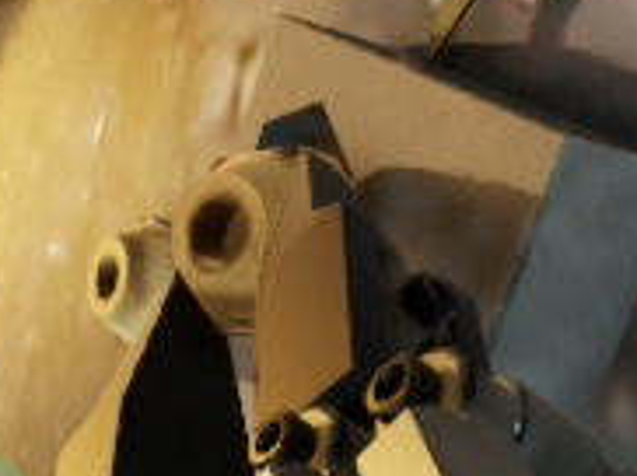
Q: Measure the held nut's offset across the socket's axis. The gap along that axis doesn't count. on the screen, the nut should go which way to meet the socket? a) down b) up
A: b
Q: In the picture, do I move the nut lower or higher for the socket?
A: Move it higher in the picture.
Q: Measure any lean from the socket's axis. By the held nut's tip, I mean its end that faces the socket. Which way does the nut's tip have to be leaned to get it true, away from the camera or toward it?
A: Toward
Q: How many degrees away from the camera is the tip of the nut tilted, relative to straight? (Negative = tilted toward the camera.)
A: 18°
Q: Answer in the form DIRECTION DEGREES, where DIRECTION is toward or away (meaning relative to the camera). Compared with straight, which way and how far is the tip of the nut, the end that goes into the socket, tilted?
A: away 18
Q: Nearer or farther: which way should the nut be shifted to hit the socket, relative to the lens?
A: Farther
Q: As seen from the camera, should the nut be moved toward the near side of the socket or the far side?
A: far
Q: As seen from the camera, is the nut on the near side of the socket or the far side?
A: near
